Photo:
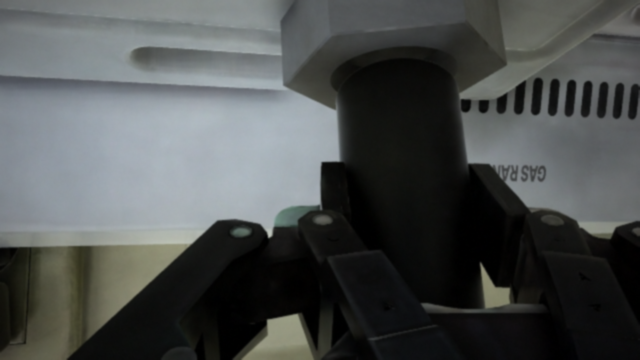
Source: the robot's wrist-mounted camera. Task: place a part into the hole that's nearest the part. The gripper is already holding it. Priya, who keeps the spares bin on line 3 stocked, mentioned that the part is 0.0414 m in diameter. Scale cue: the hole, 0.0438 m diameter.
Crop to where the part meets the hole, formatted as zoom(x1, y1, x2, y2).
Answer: zoom(260, 0, 620, 360)
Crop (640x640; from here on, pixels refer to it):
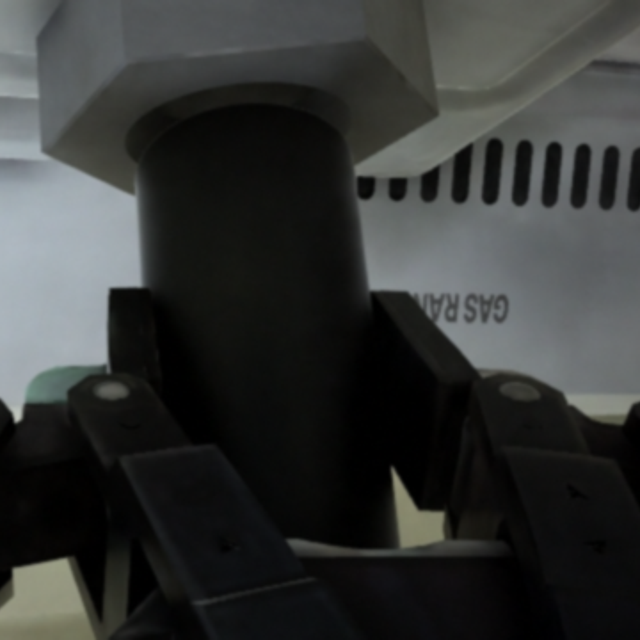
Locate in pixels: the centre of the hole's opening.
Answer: (237, 136)
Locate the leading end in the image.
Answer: (241, 168)
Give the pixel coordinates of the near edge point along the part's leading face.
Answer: (235, 98)
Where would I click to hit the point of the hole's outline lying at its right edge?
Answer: (353, 122)
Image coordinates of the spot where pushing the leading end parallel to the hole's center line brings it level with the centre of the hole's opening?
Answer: (238, 136)
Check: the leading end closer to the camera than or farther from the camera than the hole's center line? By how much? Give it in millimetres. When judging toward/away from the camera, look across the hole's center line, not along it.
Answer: 0.2 mm farther
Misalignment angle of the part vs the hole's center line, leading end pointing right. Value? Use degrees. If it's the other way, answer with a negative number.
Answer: 0
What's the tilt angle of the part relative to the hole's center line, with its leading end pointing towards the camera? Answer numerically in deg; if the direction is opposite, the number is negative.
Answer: -14
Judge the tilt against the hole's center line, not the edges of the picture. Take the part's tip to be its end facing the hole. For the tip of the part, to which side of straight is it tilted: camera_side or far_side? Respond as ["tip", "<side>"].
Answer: ["tip", "far_side"]
